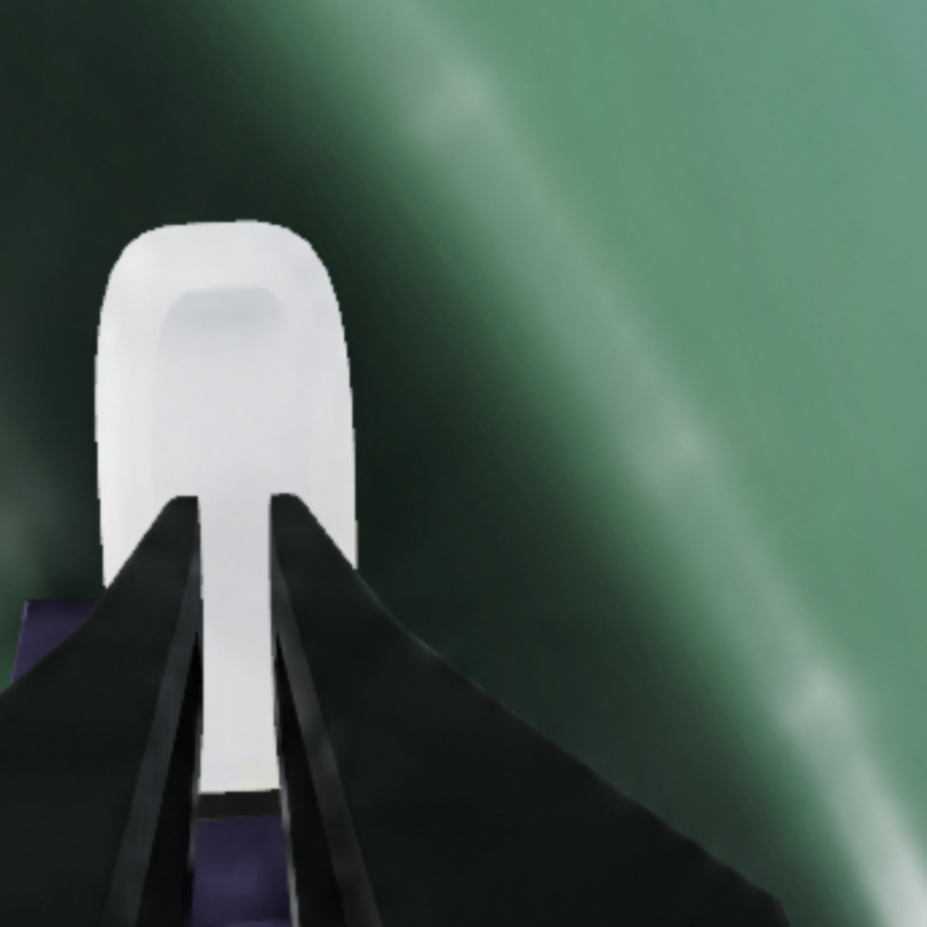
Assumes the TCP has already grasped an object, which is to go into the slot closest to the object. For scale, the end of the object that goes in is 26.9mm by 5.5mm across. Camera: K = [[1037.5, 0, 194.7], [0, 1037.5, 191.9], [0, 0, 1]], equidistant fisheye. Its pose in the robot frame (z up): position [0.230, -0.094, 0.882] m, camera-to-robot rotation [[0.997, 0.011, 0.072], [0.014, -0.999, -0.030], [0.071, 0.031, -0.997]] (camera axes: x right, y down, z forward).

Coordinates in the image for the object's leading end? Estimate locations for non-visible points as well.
(236, 787)
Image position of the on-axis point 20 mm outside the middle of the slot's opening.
(238, 666)
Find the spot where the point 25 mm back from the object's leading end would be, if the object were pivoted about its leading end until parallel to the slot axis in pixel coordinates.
(233, 611)
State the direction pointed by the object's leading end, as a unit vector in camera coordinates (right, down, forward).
[0.03, 1.00, -0.05]
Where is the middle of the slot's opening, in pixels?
(240, 798)
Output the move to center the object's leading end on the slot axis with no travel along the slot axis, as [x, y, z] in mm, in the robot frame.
[0.8, 0.0, -2.9]
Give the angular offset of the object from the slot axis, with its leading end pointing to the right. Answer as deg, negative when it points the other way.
+0.7
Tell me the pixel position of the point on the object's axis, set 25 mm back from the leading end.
(230, 604)
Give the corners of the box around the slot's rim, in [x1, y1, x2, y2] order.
[123, 774, 353, 819]
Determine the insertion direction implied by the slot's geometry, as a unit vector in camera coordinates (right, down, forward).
[0.03, 1.00, 0.03]
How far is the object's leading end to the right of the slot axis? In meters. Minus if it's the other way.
-0.0005
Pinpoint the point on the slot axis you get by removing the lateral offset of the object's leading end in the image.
(239, 774)
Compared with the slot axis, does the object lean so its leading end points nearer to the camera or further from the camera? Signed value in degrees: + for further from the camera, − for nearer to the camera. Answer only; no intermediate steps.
-4.5
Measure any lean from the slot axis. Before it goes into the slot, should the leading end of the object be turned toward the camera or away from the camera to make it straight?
away
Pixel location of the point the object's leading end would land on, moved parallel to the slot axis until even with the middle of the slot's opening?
(236, 812)
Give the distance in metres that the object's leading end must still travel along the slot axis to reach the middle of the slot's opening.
0.0039 m
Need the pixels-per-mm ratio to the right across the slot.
7.9
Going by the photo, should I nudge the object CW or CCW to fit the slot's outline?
Nudge it 5.2° CCW.
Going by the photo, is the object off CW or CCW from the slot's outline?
It's off 5.2° CW.
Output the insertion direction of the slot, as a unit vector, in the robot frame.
[0.04, -1.00, 0.00]
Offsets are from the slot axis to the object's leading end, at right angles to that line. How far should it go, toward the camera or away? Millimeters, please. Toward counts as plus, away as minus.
-3.0 mm
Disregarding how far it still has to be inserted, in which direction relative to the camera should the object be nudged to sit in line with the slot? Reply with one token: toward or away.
away
